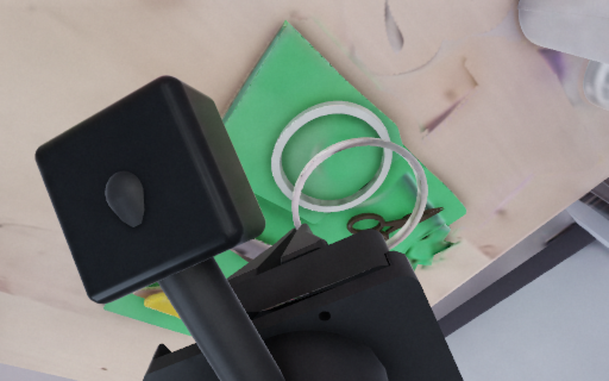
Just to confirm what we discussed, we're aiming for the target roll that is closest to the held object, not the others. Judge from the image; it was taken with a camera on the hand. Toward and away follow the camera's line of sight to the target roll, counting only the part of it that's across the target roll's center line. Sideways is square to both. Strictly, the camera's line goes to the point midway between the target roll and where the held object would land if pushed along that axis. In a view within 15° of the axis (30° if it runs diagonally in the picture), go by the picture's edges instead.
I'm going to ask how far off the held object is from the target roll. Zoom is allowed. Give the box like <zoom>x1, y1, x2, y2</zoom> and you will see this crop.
<zoom>170, 10, 450, 290</zoom>
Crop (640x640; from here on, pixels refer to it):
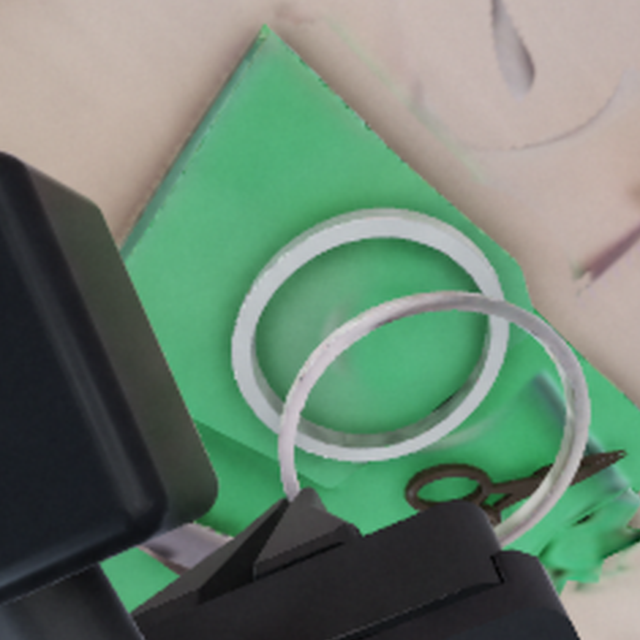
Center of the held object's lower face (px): (429, 441)
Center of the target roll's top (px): (372, 353)
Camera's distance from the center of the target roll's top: 23.4 cm
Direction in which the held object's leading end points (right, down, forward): [-0.05, -0.42, 0.90]
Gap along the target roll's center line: 39.0 mm
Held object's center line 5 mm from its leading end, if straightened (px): (434, 452)
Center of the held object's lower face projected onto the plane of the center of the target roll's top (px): (397, 370)
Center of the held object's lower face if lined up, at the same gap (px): (401, 422)
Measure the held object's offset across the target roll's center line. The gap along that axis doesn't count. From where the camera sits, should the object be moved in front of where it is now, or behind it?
in front
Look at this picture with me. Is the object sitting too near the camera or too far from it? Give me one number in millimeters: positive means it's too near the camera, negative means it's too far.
-9.6 mm
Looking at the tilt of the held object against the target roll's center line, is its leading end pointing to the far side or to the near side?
Far side
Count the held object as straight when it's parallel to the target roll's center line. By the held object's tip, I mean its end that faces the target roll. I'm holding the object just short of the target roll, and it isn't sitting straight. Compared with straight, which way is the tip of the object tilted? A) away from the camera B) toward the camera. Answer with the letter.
A
